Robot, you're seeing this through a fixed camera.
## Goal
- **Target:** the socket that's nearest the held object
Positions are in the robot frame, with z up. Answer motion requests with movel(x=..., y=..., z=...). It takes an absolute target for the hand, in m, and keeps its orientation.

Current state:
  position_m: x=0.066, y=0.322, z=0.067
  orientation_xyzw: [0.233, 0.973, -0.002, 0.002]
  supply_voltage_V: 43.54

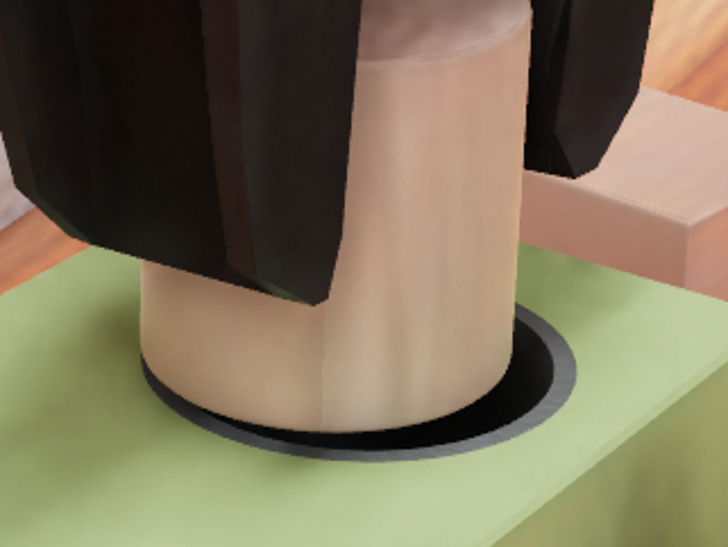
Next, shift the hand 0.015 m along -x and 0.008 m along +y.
movel(x=0.051, y=0.330, z=0.067)
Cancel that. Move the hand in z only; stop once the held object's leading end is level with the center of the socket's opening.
movel(x=0.066, y=0.322, z=0.066)
